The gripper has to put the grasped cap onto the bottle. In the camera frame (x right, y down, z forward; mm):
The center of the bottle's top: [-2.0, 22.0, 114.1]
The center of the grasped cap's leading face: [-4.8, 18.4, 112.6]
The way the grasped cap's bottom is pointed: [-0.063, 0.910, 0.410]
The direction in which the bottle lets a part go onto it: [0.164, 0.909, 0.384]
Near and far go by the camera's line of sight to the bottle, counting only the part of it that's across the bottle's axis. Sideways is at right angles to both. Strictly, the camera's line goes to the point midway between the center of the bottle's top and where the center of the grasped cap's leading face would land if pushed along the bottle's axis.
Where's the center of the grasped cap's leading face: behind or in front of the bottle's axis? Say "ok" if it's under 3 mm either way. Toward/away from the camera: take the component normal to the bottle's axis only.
ok
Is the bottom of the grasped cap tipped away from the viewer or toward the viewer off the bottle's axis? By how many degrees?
3.2° away
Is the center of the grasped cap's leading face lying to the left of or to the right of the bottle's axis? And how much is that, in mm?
2.1 mm left
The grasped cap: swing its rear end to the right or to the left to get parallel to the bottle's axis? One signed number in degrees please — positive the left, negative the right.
+12.8
